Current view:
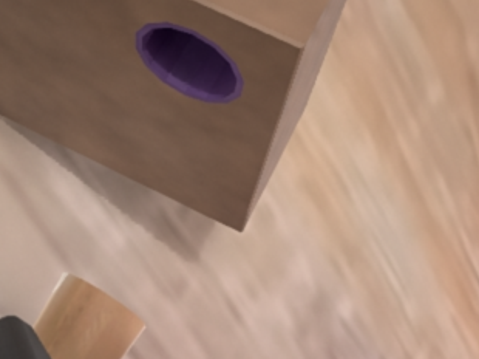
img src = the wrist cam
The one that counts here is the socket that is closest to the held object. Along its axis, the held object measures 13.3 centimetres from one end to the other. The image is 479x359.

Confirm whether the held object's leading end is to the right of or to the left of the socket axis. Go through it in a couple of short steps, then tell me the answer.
Leading end at (104, 299), socket at (188, 64)
Gap along the axis ≈ 34.3 mm
Pushed straight in, it lands at (225, 85)
Its miss has a component of 42.8 px right
Scale that way ≈ 7.26 px/mm
Offset = 42.8 / 7.26 = 5.9 mm
So: Right
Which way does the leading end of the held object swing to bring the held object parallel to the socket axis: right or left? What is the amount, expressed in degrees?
Left, 3°
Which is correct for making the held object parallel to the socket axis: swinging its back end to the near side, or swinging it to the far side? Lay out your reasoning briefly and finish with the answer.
If it were straight, the held object would be seen about 76° from end-on
It's seen about 83° from end-on
Its back end leans 83 - 76 = 7° to the far side, so its leading end points to the near side
So: Near side
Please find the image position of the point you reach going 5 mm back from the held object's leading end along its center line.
(81, 335)
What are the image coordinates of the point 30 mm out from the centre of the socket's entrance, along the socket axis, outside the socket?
(79, 246)
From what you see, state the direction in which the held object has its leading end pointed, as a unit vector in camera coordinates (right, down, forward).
[0.53, -0.80, 0.29]
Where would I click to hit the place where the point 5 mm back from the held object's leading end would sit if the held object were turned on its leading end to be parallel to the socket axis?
(84, 335)
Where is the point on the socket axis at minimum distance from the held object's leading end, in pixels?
(62, 275)
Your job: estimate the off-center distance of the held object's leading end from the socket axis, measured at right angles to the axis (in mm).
5.9 mm
